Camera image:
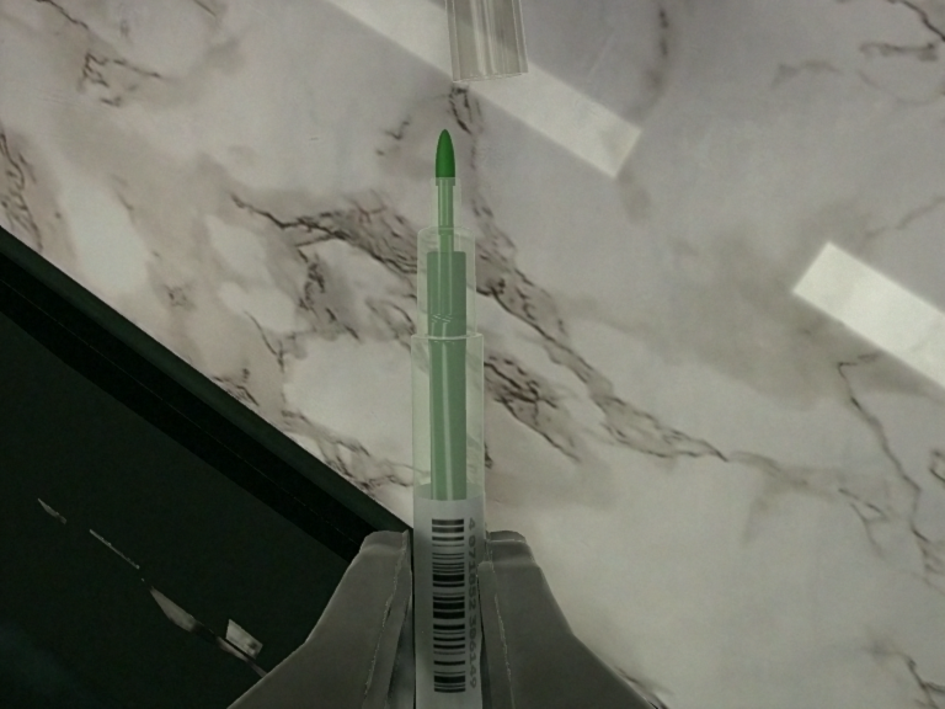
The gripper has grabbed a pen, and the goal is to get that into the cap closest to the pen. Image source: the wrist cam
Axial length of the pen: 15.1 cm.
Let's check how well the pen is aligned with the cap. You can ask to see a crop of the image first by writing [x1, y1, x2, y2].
[250, 0, 540, 290]
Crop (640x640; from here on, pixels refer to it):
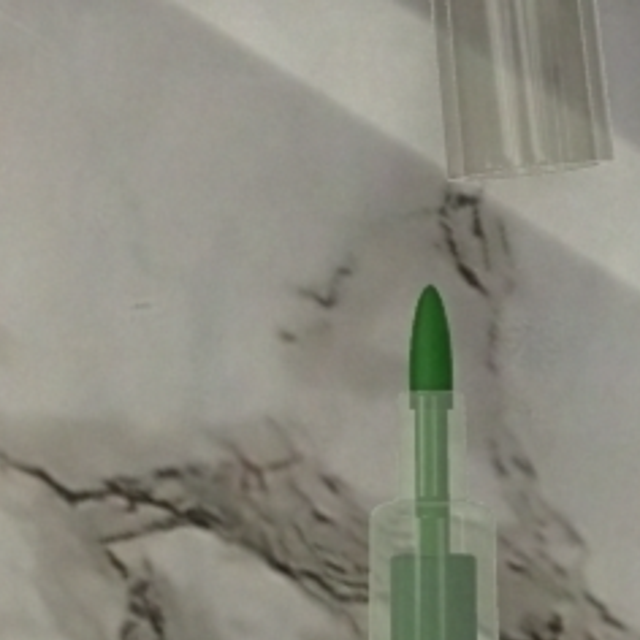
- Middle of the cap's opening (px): (531, 171)

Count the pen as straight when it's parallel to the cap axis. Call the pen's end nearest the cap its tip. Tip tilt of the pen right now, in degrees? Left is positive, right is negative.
-6°

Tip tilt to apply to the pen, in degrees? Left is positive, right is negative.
+6°

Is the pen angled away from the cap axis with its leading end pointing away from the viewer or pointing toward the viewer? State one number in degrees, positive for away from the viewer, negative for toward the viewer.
3

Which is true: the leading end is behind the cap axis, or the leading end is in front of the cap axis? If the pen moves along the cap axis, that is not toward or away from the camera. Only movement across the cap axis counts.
In front
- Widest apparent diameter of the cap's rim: 136 px
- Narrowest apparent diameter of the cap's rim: 7 px
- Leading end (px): (430, 284)
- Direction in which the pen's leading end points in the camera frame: [-0.01, -0.99, -0.14]
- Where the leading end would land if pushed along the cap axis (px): (417, 176)
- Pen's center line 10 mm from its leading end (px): (432, 455)
